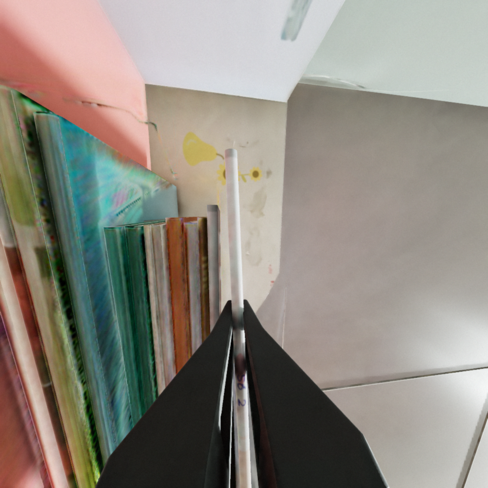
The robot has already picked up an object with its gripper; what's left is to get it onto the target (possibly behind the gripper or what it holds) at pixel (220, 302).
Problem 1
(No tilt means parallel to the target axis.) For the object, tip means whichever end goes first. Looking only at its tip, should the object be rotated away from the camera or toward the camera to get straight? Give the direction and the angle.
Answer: Toward the camera, 5°

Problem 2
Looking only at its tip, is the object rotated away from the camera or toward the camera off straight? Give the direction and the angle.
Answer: Away from the camera, 5°

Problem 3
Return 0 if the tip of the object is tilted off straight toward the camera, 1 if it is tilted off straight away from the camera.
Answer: 1

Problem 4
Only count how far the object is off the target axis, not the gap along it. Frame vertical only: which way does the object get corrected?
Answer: Toward the bottom
